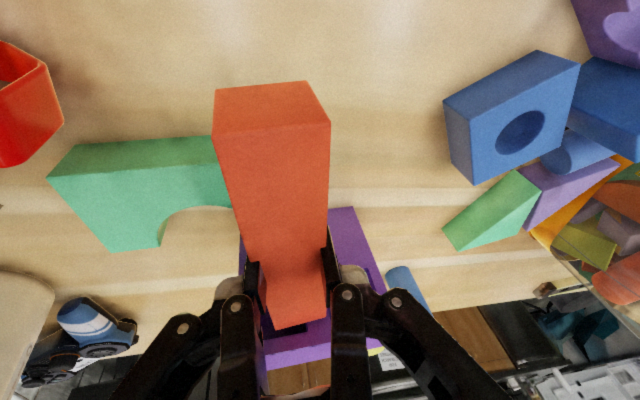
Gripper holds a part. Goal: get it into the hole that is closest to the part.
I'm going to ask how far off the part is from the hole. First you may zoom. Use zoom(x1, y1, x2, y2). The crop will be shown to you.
zoom(190, 130, 460, 400)
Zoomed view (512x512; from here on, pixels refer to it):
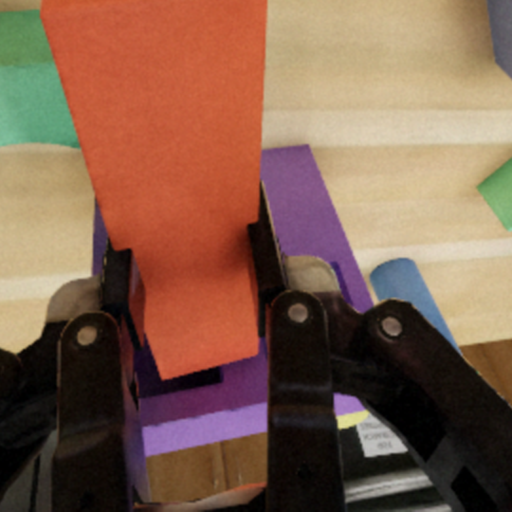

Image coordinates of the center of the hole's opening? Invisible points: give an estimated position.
(165, 336)

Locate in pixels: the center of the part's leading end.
(201, 319)

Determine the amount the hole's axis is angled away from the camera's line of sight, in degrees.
26

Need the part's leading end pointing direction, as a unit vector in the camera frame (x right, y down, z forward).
[0.00, 0.71, 0.70]

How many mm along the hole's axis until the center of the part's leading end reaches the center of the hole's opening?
1.0 mm

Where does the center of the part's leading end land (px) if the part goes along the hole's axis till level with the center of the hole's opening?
(202, 321)

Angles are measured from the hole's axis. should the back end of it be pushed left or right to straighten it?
right

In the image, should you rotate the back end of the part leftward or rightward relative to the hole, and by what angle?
Rightward, 2°

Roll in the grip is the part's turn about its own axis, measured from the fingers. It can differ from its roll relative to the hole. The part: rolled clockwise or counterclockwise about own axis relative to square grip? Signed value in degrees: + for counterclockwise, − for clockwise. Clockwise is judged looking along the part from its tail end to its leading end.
7

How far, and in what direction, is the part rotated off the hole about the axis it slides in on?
3 degrees counterclockwise

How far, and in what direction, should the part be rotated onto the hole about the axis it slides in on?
3 degrees clockwise

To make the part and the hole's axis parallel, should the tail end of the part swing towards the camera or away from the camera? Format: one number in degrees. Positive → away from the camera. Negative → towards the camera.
1

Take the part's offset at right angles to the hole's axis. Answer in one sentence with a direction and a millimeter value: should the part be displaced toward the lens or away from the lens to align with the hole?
It should be displaced 3.5 mm toward the lens.

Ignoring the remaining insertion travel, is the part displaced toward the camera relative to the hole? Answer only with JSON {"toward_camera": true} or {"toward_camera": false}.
{"toward_camera": false}
